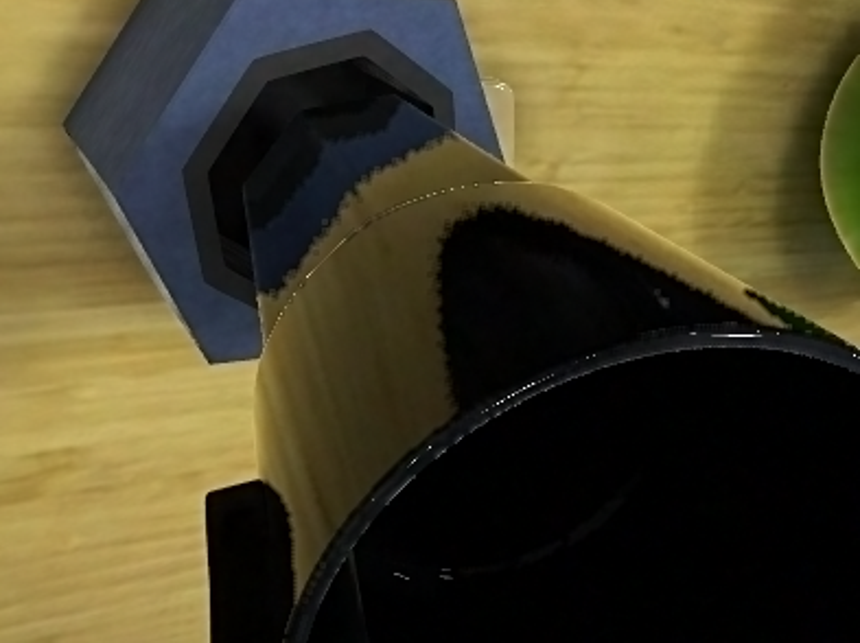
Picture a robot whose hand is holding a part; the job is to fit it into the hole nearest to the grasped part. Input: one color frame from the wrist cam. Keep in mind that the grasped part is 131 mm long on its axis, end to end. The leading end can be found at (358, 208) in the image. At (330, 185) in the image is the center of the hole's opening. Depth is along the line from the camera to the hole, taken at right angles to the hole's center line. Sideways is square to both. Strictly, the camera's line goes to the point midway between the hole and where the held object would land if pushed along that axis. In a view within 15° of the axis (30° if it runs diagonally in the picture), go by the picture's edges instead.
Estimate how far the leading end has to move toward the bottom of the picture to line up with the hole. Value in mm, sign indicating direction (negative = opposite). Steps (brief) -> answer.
Leading end at (358, 208), hole at (330, 185)
Gap along the axis ≈ 14.2 mm
Pushed straight in, it lands at (331, 187)
Its miss has a component of 1.4 px toward the bottom of the picture
Scale that way ≈ 4.19 px/mm
Offset = 1.4 / 4.19 = 0.3 mm
=> -0.3

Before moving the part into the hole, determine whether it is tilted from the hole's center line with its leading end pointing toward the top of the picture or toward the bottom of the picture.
Up

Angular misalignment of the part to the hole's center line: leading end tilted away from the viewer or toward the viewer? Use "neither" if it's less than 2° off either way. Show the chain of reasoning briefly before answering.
Leading end at (358, 208)
50 mm back along its center line: (421, 307)
If it were straight, that would be at (483, 305)
The difference has a component of 41.1 px toward the viewer
At about 4.05 px/mm, that's 41.1 / 4.05 = 10.1 mm
Its back end leans asin(10.1 / 50) = 12° that way, so its leading end points away from the viewer
=> Away

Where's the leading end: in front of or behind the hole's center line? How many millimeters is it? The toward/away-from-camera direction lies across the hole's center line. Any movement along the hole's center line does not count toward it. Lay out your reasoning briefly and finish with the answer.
Leading end at (358, 208), hole at (330, 185)
Gap along the axis ≈ 14.2 mm
Pushed straight in, it lands at (331, 187)
Its miss has a component of 1.2 px away from the viewer
Scale that way ≈ 3.49 px/mm
Offset = 1.2 / 3.49 = 0.3 mm
=> Behind, 0.3 mm

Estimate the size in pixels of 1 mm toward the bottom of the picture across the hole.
4.2

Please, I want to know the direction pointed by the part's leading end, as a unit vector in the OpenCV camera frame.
[-0.17, -0.37, 0.91]

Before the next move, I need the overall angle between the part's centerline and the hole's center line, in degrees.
14°
